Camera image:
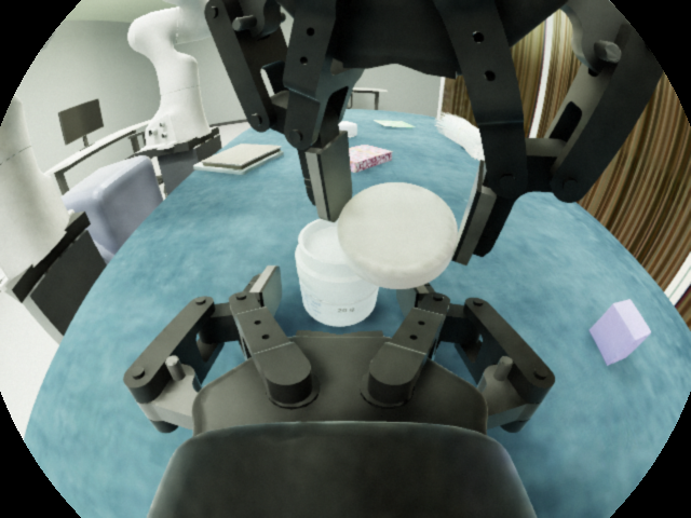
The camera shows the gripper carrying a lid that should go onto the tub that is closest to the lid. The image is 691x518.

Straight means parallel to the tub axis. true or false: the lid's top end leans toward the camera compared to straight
true
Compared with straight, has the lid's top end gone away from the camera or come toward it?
Toward
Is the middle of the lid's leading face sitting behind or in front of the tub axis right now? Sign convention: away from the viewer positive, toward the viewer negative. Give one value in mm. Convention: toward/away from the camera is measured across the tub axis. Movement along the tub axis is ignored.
-8.9
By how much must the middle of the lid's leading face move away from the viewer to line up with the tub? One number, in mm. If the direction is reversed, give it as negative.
8.9
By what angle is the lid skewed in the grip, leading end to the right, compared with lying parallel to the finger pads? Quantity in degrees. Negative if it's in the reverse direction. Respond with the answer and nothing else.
0.7
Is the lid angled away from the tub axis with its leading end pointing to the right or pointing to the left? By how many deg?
6.8° right
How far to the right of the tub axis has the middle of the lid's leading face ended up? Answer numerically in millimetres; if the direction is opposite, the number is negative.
28.4
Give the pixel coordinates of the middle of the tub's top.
(340, 236)
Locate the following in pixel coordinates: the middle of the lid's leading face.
(397, 236)
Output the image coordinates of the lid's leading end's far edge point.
(394, 196)
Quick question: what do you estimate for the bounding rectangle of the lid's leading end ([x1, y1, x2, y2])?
[339, 196, 454, 289]
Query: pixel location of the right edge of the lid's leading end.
(453, 238)
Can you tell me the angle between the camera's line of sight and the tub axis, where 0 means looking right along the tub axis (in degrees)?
55.1
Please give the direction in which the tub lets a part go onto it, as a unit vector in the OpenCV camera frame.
[-0.02, 0.77, 0.64]
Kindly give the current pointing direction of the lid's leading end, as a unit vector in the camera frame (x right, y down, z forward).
[0.13, 0.54, 0.83]
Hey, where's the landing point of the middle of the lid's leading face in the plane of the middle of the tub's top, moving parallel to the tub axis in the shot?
(394, 252)
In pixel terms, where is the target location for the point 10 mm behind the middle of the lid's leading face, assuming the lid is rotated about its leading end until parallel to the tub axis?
(400, 218)
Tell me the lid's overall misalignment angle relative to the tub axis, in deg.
19.2
